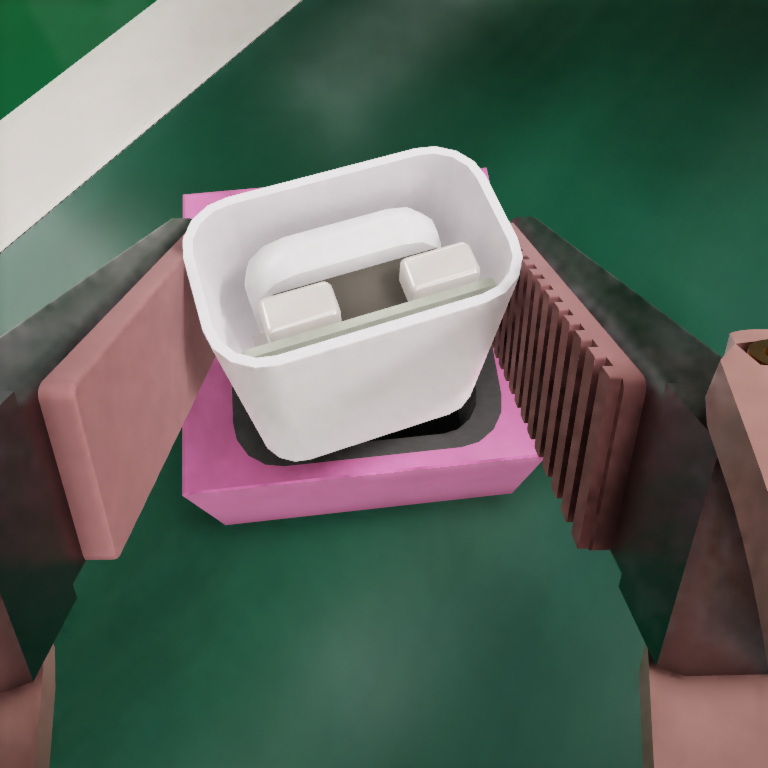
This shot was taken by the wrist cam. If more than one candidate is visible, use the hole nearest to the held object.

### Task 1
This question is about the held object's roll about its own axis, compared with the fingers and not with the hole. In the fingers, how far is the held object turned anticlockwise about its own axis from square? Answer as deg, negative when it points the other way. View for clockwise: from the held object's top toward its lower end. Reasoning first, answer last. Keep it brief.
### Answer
Across its lower end, its midline runs from (255, 412) to (457, 349)
Square in the fingers, that would run from (252, 381) to (464, 379)
So it's rolled about 18° anticlockwise
=> 18
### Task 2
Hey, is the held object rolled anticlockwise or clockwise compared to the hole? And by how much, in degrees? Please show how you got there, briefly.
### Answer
Across its lower end, its midline runs from (255, 412) to (457, 349)
Matched to the hole, that would run from (252, 390) to (463, 370)
So it's rolled about 13° anticlockwise
=> anticlockwise, 13°
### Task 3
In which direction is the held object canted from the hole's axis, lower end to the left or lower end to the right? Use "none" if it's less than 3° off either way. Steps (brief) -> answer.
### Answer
Lower end at (359, 380)
30 mm back along its center line: (355, 305)
If it were straight, that would be at (352, 310)
The difference has a component of 2.9 px to the right
At about 6.36 px/mm, that's 2.9 / 6.36 = 0.5 mm
Its top leans asin(0.5 / 30) = 1° that way, so its lower end points to the left
=> none
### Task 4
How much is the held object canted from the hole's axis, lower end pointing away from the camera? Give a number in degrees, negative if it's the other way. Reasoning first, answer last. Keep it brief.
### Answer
If it were straight, the held object would be seen about 22° from end-on
It's seen about 23° from end-on
Its top leans 23 - 22 = 1° further from the camera, so its lower end points nearer to the camera
=> -1
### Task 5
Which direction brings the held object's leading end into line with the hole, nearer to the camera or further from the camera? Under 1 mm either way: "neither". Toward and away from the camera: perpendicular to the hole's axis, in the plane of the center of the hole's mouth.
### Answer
further
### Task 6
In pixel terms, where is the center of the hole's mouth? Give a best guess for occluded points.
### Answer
(364, 375)
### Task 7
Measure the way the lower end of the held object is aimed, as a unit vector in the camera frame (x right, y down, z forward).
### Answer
[-0.02, 0.39, 0.92]
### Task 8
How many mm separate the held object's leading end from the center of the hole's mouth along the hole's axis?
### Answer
5.8 mm
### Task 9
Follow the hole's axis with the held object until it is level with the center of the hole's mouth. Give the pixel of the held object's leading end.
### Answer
(360, 390)
